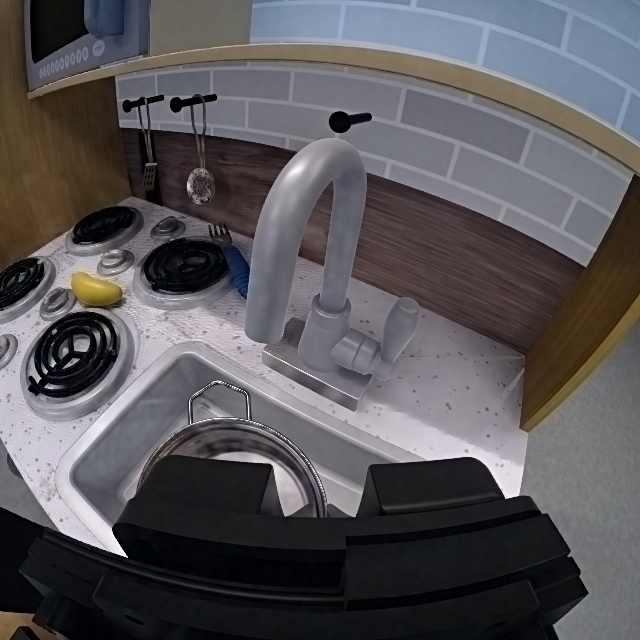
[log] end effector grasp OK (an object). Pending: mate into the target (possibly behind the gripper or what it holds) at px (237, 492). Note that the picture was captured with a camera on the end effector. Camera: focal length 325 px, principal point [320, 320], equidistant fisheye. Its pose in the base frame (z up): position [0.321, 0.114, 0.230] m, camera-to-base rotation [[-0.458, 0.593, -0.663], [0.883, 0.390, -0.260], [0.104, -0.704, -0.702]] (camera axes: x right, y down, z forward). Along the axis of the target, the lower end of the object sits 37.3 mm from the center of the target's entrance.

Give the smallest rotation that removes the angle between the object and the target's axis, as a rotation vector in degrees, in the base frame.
[0, -13, 0]
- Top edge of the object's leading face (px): [243, 445]
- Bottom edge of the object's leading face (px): [237, 580]
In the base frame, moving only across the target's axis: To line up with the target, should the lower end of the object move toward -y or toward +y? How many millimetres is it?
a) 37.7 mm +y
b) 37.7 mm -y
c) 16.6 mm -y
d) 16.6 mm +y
c
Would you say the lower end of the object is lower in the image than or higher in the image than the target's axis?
Lower
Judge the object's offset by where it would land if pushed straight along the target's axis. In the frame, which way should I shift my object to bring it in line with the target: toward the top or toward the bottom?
top
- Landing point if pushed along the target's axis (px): [245, 523]
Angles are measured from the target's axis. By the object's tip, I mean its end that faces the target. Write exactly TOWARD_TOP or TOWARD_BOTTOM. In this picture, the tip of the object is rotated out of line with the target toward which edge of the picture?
TOWARD_TOP
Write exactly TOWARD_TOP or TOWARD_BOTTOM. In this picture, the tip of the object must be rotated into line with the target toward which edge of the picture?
TOWARD_BOTTOM
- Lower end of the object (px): [238, 512]
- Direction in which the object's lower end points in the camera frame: [0.01, 0.55, 0.84]
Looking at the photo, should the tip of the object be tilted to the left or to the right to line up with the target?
To the left.
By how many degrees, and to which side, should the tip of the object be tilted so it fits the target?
6° to the left
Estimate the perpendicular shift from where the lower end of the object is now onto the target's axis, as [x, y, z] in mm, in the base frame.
[-15.8, -16.6, 0.0]
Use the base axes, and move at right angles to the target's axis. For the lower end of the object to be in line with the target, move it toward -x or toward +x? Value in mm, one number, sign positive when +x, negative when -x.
-15.8
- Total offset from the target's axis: 23.0 mm
